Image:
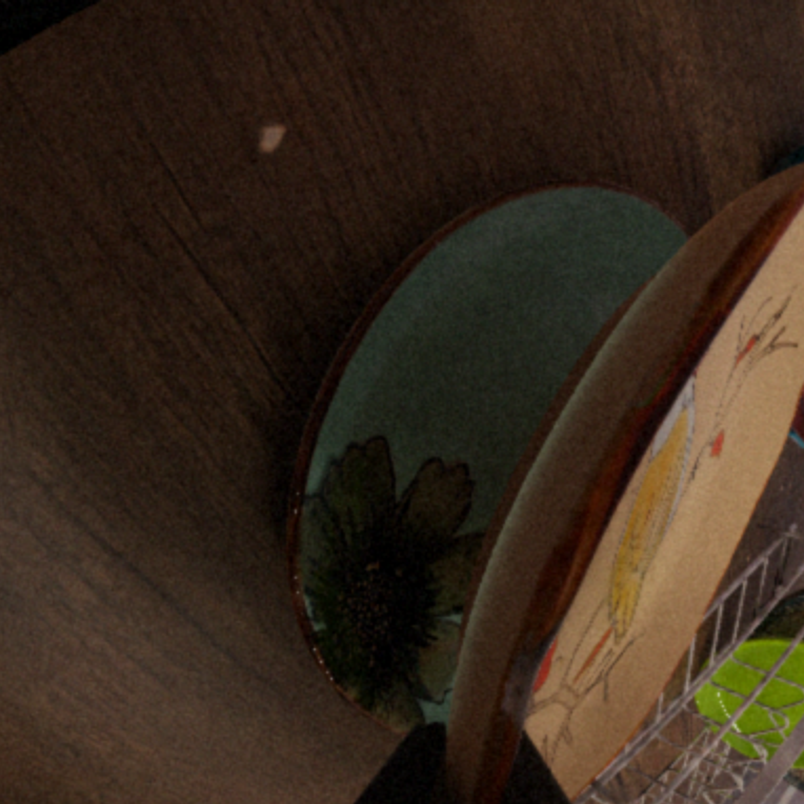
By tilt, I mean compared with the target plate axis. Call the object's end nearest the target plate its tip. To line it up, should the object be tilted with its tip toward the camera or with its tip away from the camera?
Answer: Tilt it 16.0° with its tip away from the camera.

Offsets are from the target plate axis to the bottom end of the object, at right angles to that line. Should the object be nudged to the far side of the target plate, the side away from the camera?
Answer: Yes

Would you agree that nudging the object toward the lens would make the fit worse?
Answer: Yes

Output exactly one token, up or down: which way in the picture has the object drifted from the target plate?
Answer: up

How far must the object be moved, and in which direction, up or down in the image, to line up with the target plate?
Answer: 1.5 mm down
